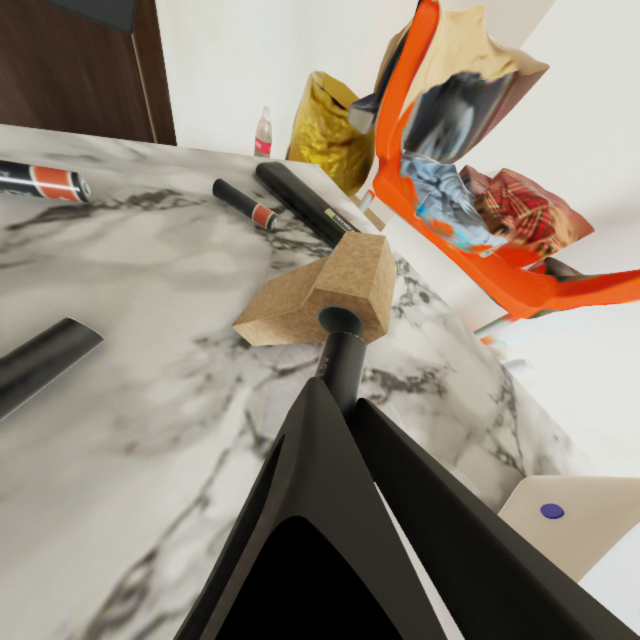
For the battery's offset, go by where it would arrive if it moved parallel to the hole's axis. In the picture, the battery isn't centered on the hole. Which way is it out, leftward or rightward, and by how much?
Rightward, 4.5 mm
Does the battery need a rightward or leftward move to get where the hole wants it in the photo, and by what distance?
Leftward, 4.5 mm
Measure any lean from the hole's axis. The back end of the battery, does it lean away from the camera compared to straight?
Yes
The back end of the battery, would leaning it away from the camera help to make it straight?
No
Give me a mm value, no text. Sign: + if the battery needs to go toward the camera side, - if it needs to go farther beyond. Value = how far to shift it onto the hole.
1.4
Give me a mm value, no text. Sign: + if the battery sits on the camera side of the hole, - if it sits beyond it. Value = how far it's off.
-1.4
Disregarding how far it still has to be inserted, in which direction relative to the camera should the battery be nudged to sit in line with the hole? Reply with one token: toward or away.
toward
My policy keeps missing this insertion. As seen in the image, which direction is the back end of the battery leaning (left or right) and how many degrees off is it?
Right, 2 degrees
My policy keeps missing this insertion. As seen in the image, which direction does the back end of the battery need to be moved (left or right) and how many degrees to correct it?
Left, 2 degrees
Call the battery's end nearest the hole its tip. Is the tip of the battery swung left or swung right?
It's swung left.
